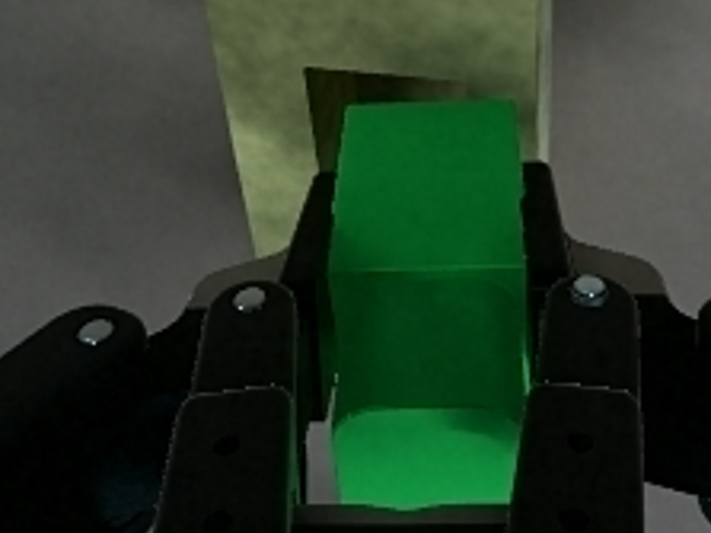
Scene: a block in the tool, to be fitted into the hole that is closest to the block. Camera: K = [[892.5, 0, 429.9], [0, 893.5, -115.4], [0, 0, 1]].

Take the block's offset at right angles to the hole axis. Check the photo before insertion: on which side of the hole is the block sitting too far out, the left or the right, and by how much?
The right, 10 mm

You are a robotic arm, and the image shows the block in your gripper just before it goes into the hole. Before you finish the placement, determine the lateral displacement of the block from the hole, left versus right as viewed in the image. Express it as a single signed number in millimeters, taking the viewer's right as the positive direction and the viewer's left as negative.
+10 mm

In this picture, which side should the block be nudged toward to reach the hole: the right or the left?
It should be nudged toward the left.

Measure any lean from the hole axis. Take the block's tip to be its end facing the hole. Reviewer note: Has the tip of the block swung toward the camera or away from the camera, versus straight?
The tip has swung 3° away from the camera.

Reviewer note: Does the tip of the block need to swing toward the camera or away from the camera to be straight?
The tip needs to swing 3° toward the camera.

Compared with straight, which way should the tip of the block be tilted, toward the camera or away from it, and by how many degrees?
Toward the camera, 3°

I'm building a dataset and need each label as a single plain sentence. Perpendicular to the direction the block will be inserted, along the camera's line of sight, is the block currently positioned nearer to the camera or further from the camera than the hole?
It is positioned nearer to the camera.

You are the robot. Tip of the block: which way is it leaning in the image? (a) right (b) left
b
